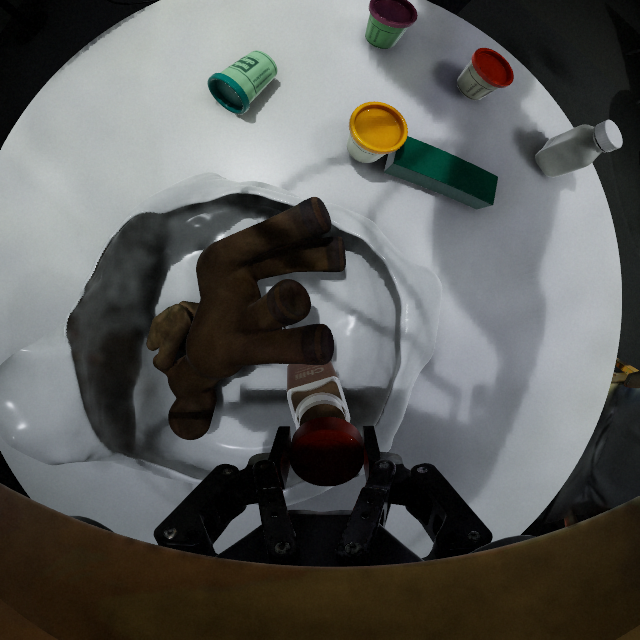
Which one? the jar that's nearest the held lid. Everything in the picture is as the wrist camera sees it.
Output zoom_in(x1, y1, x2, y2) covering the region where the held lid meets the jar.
zoom_in(250, 360, 380, 490)
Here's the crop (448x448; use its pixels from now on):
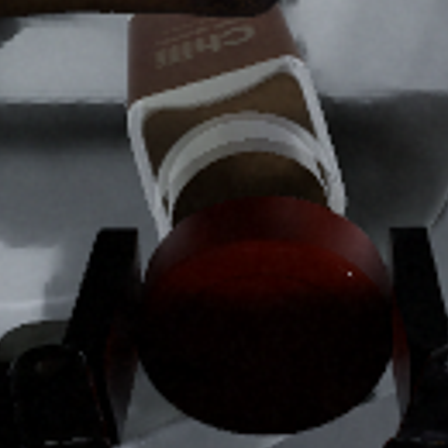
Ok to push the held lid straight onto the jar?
No. Swing the held lid's tail end 8° right and 3° toward the camera, pivoting on its leading end. Then slide it straight on.
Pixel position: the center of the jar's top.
[251, 223]
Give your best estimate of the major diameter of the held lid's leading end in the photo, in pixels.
246 px
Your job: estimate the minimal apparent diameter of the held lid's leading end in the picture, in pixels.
193 px
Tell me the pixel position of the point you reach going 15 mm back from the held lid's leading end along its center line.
[263, 347]
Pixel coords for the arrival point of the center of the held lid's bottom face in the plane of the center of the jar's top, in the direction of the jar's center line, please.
[250, 222]
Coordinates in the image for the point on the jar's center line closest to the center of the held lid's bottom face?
[267, 297]
